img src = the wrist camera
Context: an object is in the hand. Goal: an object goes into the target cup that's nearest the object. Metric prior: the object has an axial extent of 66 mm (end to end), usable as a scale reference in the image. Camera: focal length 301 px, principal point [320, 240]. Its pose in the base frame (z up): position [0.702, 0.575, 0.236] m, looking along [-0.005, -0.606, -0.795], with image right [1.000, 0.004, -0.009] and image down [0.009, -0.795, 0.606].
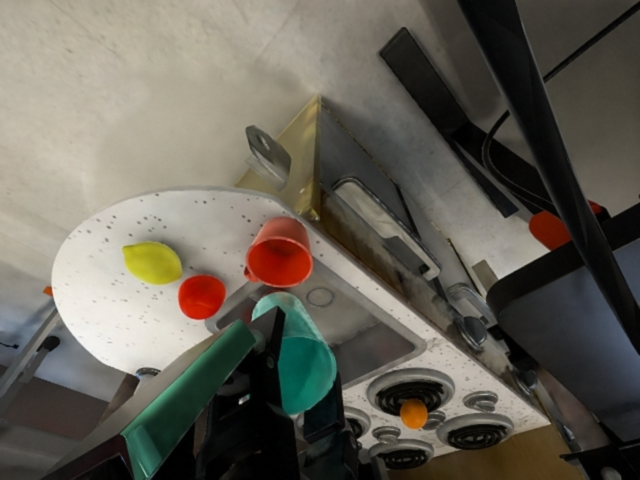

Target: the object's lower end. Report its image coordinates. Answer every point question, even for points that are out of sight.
[278, 314]
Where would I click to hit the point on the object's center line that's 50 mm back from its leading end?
[288, 357]
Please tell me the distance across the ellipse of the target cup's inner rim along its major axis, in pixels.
63 px
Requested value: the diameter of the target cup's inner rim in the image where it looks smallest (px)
46 px
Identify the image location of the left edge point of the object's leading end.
[252, 313]
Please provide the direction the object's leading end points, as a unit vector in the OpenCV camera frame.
[-0.24, -0.25, 0.94]
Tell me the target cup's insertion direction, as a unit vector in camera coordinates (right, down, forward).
[0.01, -0.61, 0.80]
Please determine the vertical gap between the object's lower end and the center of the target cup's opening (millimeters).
54.5 mm
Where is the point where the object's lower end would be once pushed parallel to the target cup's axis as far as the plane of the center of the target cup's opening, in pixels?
[285, 264]
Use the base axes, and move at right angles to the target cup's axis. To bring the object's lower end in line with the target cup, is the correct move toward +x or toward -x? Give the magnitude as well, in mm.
-x, 5.4 mm
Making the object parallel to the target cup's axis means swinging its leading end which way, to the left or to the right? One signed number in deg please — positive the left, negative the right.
-10
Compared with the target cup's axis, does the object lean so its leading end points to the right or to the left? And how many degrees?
left, 10 deg
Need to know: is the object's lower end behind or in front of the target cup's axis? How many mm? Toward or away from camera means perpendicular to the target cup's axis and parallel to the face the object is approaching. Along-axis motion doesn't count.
in front, 1.1 mm
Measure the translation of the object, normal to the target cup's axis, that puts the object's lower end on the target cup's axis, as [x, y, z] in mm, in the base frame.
[-5.4, -0.1, 0.0]
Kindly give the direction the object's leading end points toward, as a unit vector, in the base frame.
[-0.25, -0.37, -0.90]
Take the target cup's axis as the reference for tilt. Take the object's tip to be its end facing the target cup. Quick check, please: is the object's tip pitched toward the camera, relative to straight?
No
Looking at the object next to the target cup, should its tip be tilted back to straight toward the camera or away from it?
Its tip should be tilted back toward the camera.
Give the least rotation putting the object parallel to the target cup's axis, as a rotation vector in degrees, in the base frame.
[22, -15, 0]
